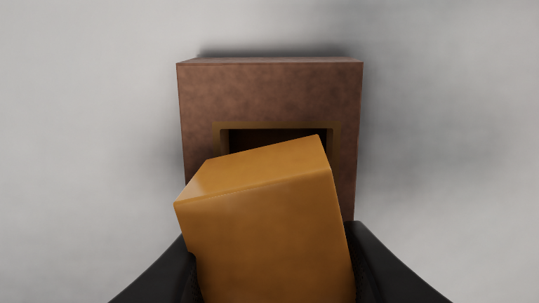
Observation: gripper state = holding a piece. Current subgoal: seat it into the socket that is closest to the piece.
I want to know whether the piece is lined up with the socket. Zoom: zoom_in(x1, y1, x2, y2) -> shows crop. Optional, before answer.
zoom_in(150, 83, 370, 303)
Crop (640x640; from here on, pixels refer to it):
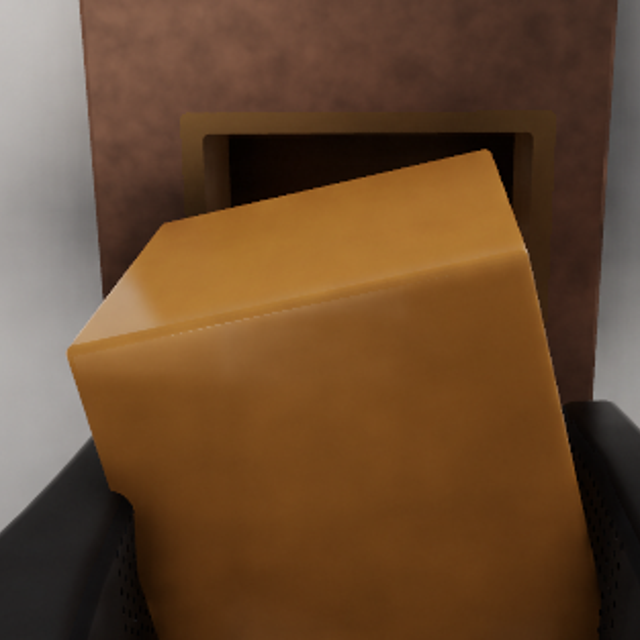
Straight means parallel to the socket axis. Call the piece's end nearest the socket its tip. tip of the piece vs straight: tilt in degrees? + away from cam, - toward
+3°
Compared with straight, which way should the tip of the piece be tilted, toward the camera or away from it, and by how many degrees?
Toward the camera, 3°
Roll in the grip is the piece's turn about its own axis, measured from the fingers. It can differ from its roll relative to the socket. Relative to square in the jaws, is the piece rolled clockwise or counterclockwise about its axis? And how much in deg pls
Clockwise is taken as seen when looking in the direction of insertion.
counterclockwise, 14°
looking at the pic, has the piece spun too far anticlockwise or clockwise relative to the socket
anticlockwise
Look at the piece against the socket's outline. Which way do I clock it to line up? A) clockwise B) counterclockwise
A
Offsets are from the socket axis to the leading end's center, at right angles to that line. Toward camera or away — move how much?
3 mm toward the camera.
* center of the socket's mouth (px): [367, 286]
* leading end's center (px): [361, 340]
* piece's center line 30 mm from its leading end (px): [350, 457]
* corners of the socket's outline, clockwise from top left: [201, 132], [533, 132], [521, 430], [216, 426]
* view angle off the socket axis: 22°
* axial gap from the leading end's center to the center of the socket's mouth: 9 mm
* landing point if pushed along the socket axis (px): [363, 310]
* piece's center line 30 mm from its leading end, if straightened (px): [351, 470]
